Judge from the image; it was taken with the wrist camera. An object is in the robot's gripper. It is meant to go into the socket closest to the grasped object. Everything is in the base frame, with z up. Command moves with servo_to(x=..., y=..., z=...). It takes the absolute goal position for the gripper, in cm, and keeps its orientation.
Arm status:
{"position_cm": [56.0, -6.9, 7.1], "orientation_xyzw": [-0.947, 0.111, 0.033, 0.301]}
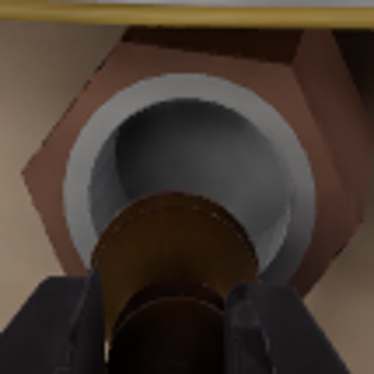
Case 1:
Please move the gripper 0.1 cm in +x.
servo_to(x=56.1, y=-6.9, z=7.1)
